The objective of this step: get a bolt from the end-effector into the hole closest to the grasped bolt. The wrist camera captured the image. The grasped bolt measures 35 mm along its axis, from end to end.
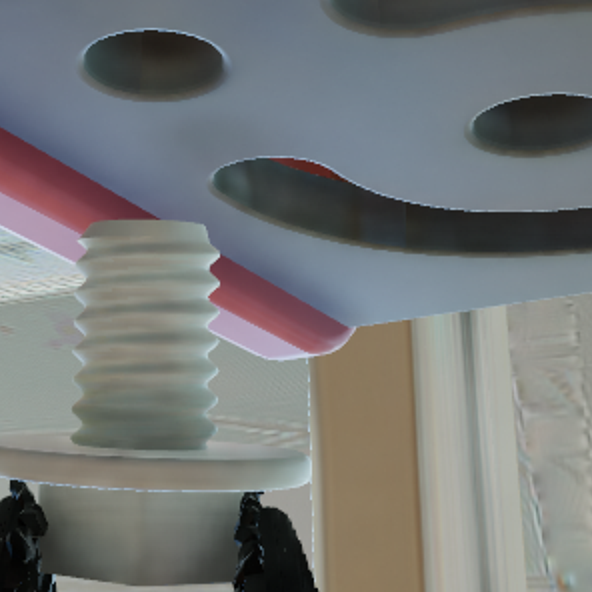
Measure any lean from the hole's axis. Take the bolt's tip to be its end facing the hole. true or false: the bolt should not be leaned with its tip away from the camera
false
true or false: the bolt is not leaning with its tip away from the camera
true
